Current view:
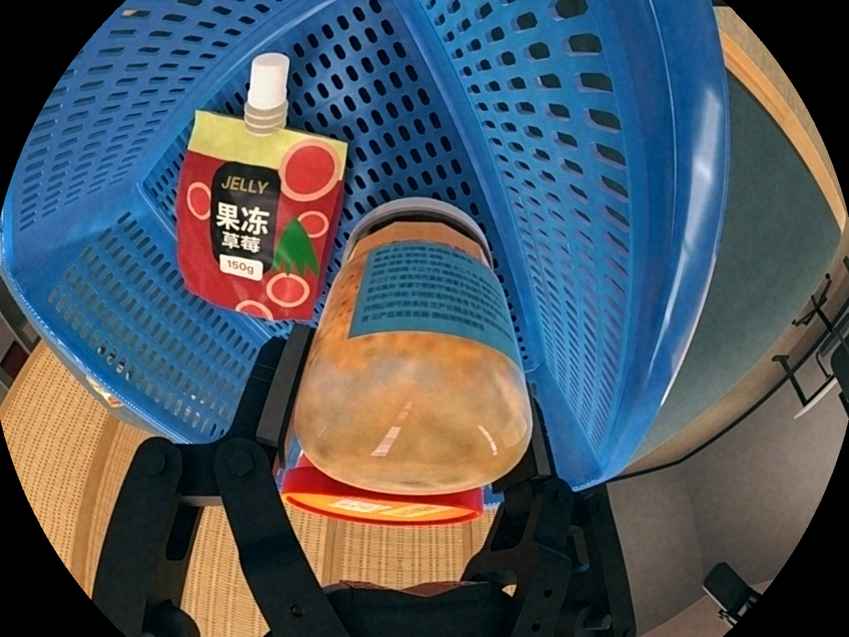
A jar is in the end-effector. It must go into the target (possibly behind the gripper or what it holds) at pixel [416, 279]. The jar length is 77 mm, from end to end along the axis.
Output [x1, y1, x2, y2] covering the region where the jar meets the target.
[190, 160, 610, 580]
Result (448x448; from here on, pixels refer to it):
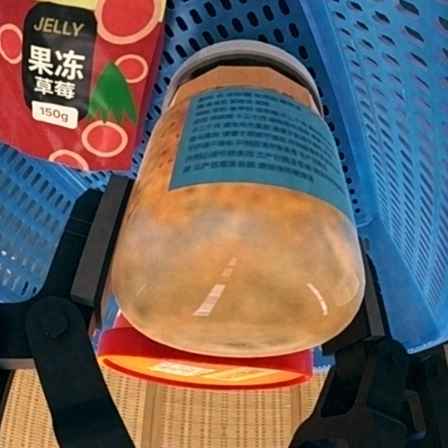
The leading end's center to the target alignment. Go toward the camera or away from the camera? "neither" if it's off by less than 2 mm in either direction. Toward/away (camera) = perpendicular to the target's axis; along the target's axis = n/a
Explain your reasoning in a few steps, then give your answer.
Leading end at (242, 136), target at (241, 127)
Gap along the axis ≈ 10.9 mm
Pushed straight in, it lands at (243, 119)
Its miss has a component of 7.6 px toward the camera
Scale that way ≈ 1.9 px/mm
Offset = 7.6 / 1.9 = 4.0 mm
Answer: Away
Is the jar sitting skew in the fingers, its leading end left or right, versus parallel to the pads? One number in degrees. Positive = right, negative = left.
0
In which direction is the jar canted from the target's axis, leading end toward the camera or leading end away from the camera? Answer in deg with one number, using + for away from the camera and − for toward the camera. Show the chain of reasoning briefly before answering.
Leading end at (242, 136)
50 mm back along its center line: (239, 250)
If it were straight, that would be at (238, 248)
The difference has a component of 2.1 px away from the camera
At about 1.76 px/mm, that's 2.1 / 1.76 = 1.2 mm
Its rear end leans asin(1.2 / 50) = 1° that way, so its leading end points toward the camera
Answer: -1
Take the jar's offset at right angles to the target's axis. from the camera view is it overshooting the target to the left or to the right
to the right
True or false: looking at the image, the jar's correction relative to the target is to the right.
False
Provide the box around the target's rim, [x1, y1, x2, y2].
[167, 58, 317, 179]
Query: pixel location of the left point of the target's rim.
(166, 124)
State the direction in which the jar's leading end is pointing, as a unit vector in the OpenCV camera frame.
[0.01, -0.72, 0.69]
